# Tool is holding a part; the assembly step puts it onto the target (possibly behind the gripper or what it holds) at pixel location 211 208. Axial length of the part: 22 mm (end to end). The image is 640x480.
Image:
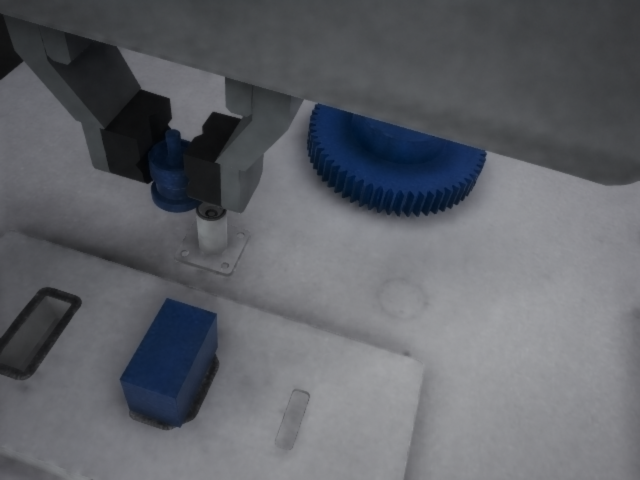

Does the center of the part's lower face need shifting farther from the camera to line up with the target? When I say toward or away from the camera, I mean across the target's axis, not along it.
no
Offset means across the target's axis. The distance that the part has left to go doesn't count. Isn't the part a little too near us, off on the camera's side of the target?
No
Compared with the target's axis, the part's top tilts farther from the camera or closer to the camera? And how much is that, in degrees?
0°
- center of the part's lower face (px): (179, 195)
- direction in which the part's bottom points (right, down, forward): [-0.12, 0.63, 0.76]
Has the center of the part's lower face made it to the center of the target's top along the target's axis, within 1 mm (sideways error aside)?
yes
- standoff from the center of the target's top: 0.1 mm
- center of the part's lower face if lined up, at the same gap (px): (211, 207)
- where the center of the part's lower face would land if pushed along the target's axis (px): (179, 195)
